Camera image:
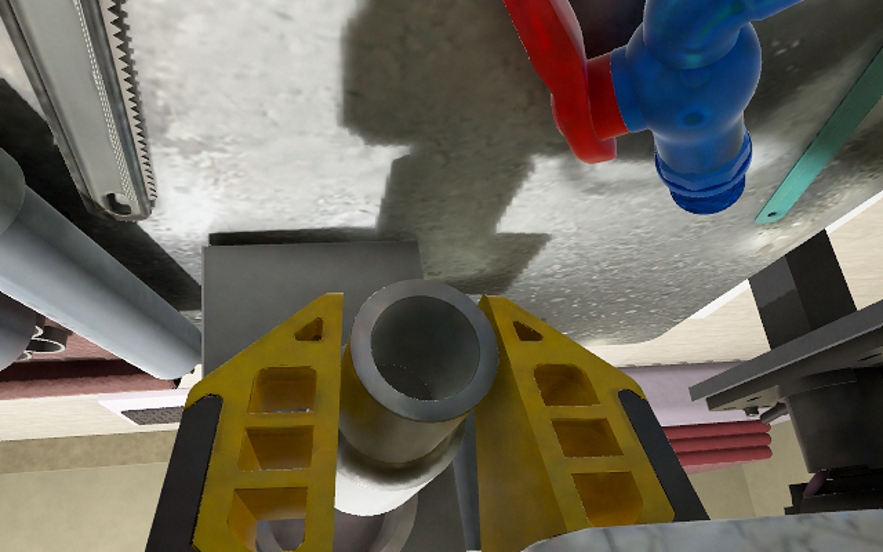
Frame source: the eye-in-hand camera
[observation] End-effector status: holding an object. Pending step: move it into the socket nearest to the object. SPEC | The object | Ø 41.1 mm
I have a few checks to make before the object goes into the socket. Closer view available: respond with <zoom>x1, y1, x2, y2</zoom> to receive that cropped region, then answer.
<zoom>220, 192, 580, 552</zoom>
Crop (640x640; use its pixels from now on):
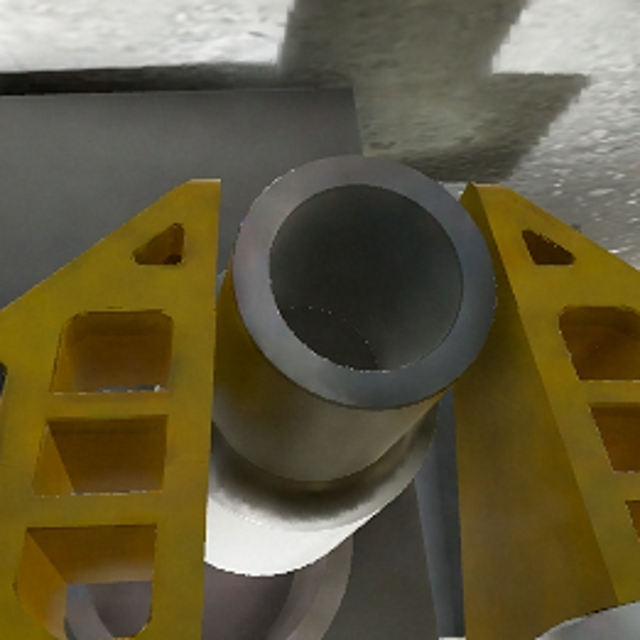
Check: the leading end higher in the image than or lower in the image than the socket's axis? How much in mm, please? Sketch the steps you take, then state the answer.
Leading end at (262,452), socket at (208,540)
Gap along the axis ≈ 2.1 mm
Pushed straight in, it lands at (260,454)
Its miss has a component of 87.9 px toward the top of the picture
Scale that way ≈ 5.93 px/mm
Offset = 87.9 / 5.93 = 14.8 mm
Final answer: higher, 14.8 mm
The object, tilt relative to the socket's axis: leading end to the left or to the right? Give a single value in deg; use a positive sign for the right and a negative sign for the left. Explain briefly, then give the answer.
Leading end at (262,452)
50 mm back along its center line: (312,367)
If it were straight, that would be at (311,394)
The difference has a component of 0.9 px to the right
At about 7.16 px/mm, that's 0.9 / 7.16 = 0.1 mm
Its tail end leans asin(0.1 / 50) = 0° that way
Final answer: 0
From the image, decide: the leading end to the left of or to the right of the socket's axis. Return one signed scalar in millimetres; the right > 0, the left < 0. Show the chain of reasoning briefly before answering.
Leading end at (262,452), socket at (208,540)
Gap along the axis ≈ 2.1 mm
Pushed straight in, it lands at (260,454)
Its miss has a component of 46.8 px to the right
Scale that way ≈ 5.69 px/mm
Offset = 46.8 / 5.69 = 8.2 mm
Final answer: 8.2
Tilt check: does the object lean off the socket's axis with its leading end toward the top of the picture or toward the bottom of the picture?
down
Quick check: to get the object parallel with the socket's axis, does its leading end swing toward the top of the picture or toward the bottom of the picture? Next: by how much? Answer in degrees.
up, 4°
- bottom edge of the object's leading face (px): (257,575)
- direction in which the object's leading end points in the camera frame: [-0.24, 0.48, 0.84]
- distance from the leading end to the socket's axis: 16.9 mm
